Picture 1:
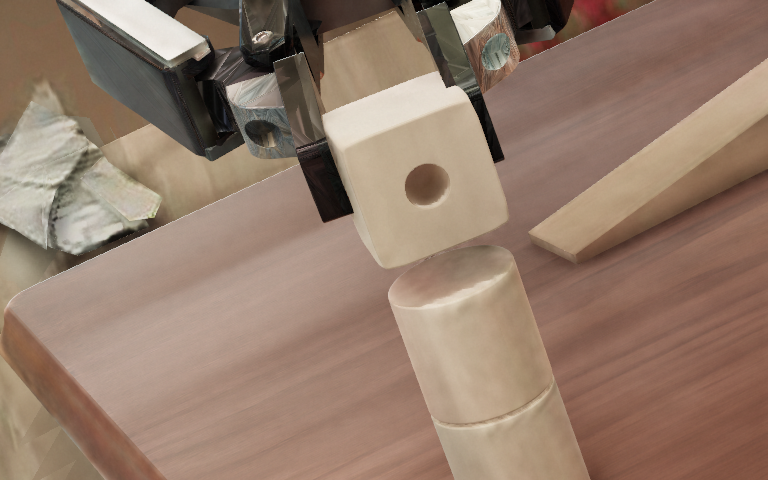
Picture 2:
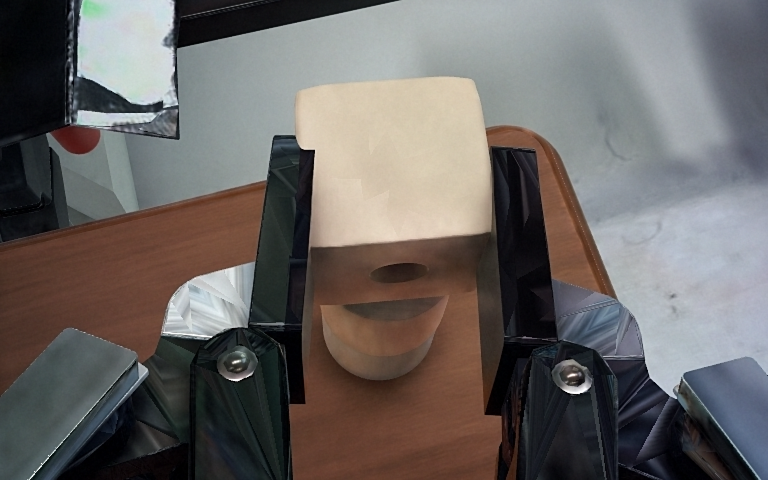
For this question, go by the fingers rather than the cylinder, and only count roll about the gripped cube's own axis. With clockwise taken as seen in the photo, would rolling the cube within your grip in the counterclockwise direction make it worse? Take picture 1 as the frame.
Yes
